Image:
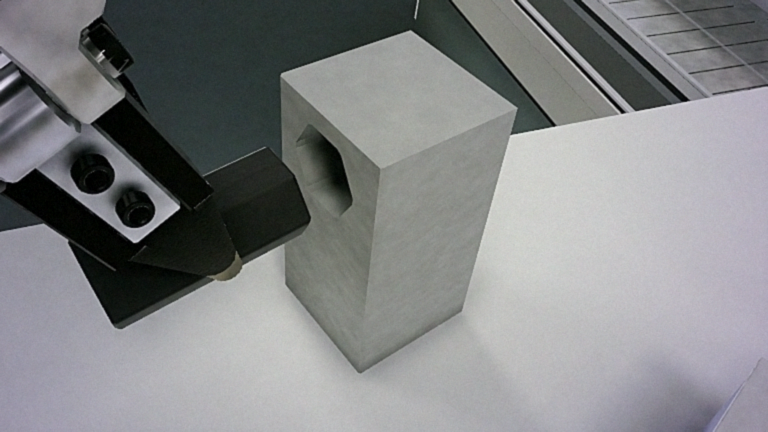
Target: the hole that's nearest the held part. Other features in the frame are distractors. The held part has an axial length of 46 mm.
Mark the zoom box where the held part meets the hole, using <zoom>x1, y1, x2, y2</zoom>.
<zoom>10, 0, 420, 410</zoom>
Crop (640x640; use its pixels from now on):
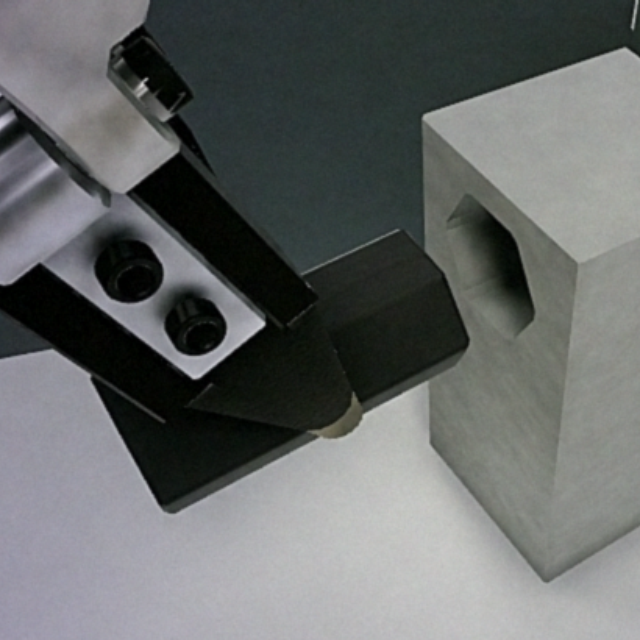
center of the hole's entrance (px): (488,269)
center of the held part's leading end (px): (433,296)
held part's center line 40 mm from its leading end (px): (171,425)
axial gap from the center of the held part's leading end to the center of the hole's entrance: 10 mm
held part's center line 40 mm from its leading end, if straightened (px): (167,410)
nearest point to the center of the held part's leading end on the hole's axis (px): (431,293)
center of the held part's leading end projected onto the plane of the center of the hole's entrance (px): (490,271)
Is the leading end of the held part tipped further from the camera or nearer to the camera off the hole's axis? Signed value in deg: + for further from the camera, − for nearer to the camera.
-6
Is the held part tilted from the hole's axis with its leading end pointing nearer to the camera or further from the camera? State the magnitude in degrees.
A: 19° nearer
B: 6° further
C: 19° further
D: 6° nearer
D
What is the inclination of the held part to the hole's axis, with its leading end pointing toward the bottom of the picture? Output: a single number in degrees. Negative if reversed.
-3
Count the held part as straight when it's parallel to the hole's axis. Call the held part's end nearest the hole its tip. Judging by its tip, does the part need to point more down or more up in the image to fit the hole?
down
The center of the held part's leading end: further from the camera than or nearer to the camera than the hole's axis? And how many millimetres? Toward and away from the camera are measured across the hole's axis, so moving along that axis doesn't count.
0 mm
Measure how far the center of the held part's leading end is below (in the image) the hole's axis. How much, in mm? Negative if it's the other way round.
0
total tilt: 7°
